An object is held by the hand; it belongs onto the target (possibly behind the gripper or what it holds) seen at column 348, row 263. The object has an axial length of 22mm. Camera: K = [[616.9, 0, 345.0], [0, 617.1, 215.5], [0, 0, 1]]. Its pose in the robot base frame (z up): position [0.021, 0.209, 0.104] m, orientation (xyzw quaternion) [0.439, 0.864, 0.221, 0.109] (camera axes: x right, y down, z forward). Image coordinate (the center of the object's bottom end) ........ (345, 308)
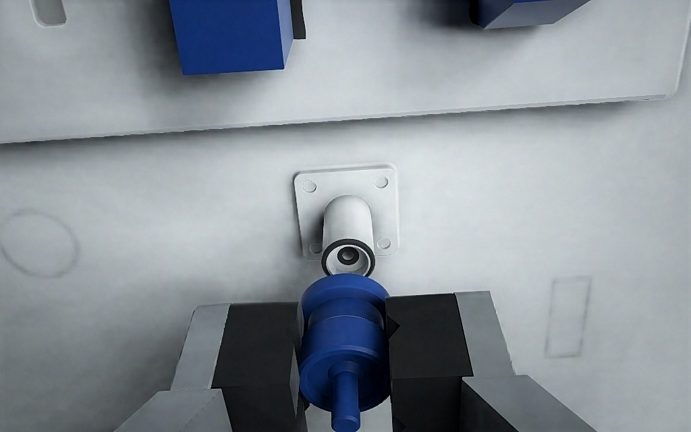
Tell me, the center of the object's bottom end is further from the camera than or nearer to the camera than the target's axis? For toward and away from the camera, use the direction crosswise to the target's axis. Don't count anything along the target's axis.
Further
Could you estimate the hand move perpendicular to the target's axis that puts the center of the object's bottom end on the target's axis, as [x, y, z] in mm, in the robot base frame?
[-5.2, -3.3, 0.0]
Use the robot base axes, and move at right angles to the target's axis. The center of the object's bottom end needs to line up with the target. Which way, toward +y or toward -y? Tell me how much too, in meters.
0.0033 m -y
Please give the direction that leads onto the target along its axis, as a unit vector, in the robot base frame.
[0.00, 0.00, -1.00]
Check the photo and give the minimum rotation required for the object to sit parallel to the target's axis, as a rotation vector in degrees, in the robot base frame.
[2, -4, 0]
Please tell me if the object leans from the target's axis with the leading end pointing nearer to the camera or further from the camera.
Nearer
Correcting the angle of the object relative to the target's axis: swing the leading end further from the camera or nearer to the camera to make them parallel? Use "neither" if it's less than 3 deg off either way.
Further
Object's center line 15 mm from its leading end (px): (345, 383)
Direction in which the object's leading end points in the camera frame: [0.00, -0.55, 0.84]
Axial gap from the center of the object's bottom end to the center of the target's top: 0.0032 m
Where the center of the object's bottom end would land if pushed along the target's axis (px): (345, 295)
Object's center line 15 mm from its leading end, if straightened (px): (346, 376)
